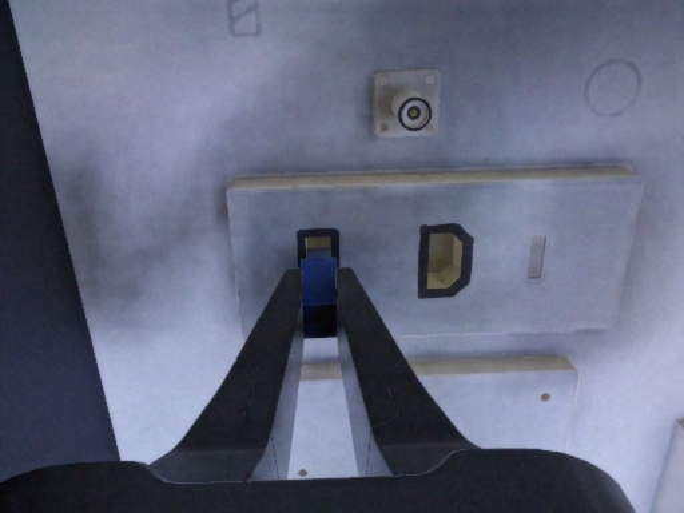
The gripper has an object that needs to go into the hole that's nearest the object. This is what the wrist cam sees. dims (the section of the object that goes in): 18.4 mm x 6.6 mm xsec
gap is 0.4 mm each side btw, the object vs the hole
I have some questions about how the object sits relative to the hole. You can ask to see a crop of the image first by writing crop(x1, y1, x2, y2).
crop(260, 190, 410, 340)
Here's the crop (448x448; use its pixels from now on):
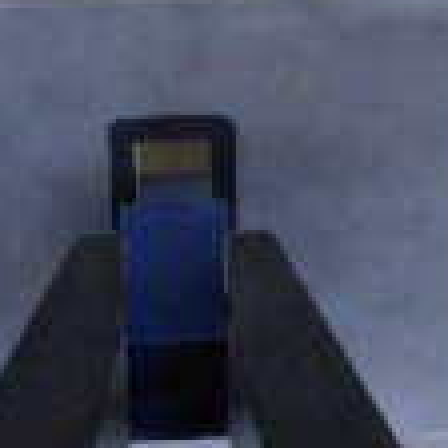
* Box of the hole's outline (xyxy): [132, 139, 216, 319]
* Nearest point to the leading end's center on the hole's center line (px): (175, 231)
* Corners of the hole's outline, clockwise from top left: (132, 141), (211, 139), (216, 316), (142, 319)
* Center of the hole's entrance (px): (175, 231)

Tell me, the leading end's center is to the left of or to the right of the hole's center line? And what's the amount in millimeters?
0.2 mm right
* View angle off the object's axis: 27°
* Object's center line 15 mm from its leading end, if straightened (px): (176, 330)

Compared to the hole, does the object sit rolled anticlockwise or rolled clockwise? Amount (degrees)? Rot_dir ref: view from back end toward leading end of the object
1° anticlockwise
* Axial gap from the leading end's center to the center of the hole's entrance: 0.1 mm

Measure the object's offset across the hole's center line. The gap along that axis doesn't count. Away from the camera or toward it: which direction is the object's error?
Away from the camera.

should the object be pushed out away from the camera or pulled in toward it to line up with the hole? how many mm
pulled in toward the camera, 2.8 mm
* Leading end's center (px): (177, 257)
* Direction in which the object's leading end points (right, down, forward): [-0.05, -0.42, 0.91]
